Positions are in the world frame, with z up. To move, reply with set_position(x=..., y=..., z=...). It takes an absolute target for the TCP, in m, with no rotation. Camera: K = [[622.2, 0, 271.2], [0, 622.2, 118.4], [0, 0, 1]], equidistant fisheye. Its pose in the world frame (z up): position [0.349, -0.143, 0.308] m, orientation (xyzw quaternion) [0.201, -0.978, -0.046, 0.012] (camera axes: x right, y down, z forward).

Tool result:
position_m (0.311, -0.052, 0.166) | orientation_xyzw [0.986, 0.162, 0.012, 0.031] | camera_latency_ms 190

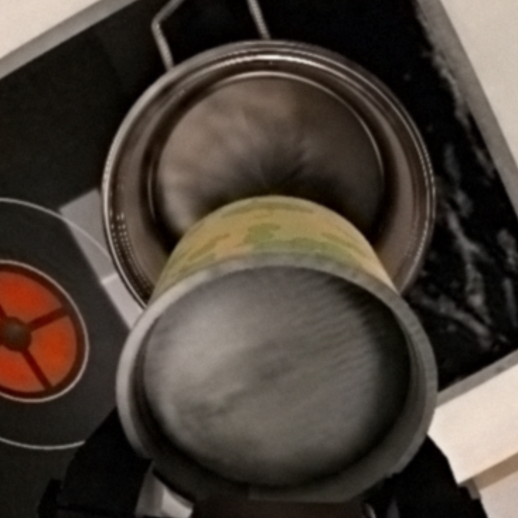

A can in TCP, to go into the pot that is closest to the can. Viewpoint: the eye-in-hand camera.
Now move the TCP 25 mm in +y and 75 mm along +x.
set_position(x=0.386, y=-0.027, z=0.166)

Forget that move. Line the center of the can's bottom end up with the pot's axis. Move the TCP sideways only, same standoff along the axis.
set_position(x=0.322, y=-0.075, z=0.166)
